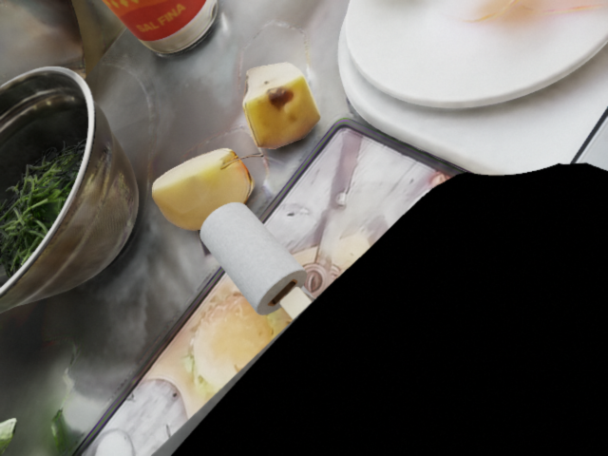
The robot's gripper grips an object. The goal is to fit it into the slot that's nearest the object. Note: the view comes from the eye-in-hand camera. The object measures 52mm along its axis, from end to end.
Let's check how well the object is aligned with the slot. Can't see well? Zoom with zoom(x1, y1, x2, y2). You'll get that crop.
zoom(230, 260, 330, 360)
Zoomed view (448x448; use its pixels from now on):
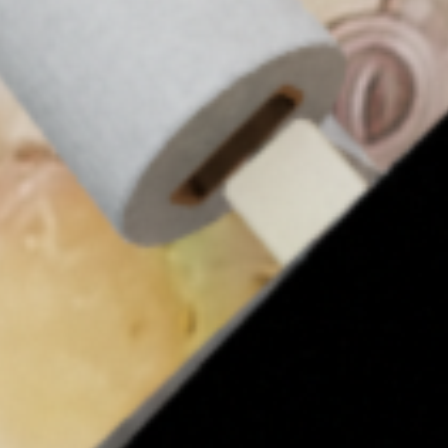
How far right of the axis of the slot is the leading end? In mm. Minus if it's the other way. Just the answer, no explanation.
2
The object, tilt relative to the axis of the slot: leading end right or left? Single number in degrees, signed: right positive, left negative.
1
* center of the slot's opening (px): (239, 147)
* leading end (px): (264, 152)
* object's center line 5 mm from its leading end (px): (293, 188)
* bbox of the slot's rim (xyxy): [175, 91, 299, 200]
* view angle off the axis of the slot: 69°
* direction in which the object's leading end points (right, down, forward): [-0.63, -0.64, 0.44]
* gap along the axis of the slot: 2 mm
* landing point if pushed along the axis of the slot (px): (251, 137)
